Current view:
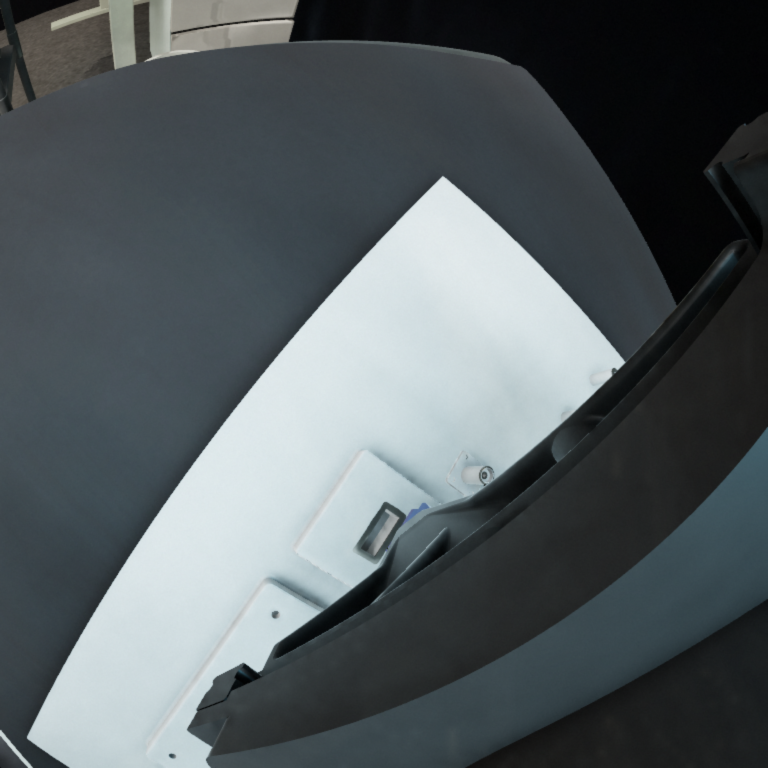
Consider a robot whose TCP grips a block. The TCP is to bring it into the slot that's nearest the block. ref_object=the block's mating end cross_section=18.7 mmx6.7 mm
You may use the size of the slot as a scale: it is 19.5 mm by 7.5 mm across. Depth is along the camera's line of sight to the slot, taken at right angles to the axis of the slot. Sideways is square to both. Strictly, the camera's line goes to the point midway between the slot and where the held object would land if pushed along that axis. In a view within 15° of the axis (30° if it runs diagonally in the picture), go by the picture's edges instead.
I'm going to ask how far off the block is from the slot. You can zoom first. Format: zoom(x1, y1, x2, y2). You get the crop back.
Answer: zoom(320, 480, 440, 600)
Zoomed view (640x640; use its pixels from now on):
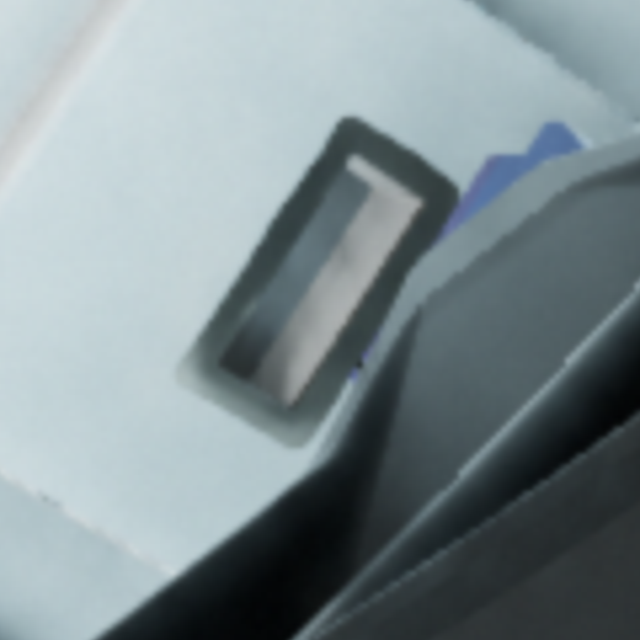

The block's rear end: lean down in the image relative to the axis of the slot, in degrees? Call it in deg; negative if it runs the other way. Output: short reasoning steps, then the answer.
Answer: Leading end at [456, 291]
10 mm back along its center line: [520, 298]
If it were straight, that would be at [520, 315]
The difference has a component of 15.2 px up in the image
At about 15.32 px/mm, that's 15.2 / 15.32 = 1.0 mm
Its rear end leans asin(1.0 / 10) = 6° that way, so its leading end points down in the image
=> -6

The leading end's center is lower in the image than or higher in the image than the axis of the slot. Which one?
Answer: Higher

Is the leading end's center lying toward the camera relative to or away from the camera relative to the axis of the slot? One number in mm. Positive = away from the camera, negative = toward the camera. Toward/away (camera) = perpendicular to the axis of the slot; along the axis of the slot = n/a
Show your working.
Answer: Leading end at [456, 291], slot at [323, 283]
Gap along the axis ≈ 17.2 mm
Pushed straight in, it lands at [362, 256]
Its miss has a component of 25.8 px away from the camera
Scale that way ≈ 12.13 px/mm
Offset = 25.8 / 12.13 = 2.1 mm
=> 2.1
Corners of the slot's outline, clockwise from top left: [353, 151], [428, 201], [293, 413], [214, 364]
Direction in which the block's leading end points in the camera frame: [-0.36, 0.30, 0.88]
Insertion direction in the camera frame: [-0.36, 0.19, 0.91]
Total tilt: 6°
